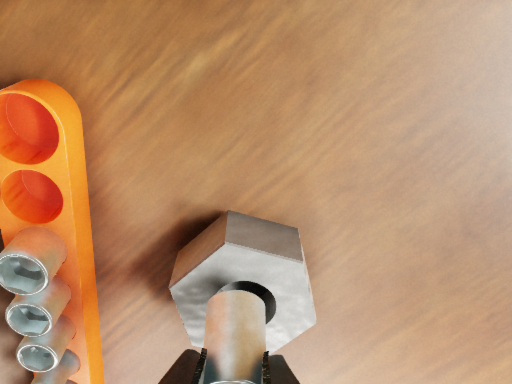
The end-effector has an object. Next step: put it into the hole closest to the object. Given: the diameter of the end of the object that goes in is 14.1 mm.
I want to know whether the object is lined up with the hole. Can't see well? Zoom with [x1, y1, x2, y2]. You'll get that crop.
[120, 184, 320, 384]
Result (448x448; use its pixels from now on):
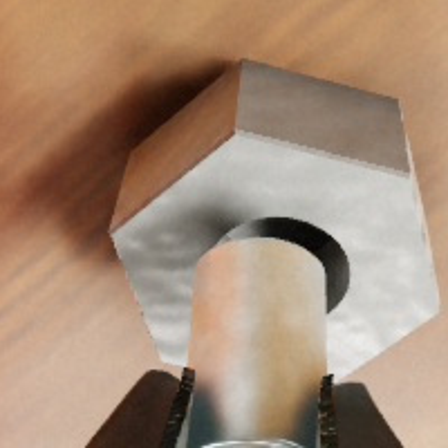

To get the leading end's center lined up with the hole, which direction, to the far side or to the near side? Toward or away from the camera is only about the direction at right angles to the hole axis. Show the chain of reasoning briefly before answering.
Leading end at [260, 271], hole at [278, 274]
Gap along the axis ≈ 4.8 mm
Pushed straight in, it lands at [261, 241]
Its miss has a component of 32.3 px to the near side
Scale that way ≈ 7.07 px/mm
Offset = 32.3 / 7.07 = 4.6 mm
Answer: far side

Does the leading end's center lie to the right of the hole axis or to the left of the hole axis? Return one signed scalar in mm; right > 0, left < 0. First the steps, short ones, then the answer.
Leading end at [260, 271], hole at [278, 274]
Gap along the axis ≈ 4.8 mm
Pushed straight in, it lands at [261, 241]
Its miss has a component of 18.2 px left
Scale that way ≈ 8.96 px/mm
Offset = 18.2 / 8.96 = 2.0 mm
Answer: -2.0

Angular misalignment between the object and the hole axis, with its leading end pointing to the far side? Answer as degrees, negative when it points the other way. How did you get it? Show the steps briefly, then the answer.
Leading end at [260, 271]
10 mm back along its center line: [255, 359]
If it were straight, that would be at [256, 339]
The difference has a component of 23.5 px to the far side
At about 7.62 px/mm, that's 23.5 / 7.62 = 3.1 mm
Its back end leans asin(3.1 / 10) = 18° that way, so its leading end points to the near side
Answer: -18

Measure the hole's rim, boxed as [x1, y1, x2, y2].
[207, 216, 350, 329]

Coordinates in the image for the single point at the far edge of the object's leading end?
[259, 304]

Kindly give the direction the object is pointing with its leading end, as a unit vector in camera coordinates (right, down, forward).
[0.01, -0.70, 0.71]
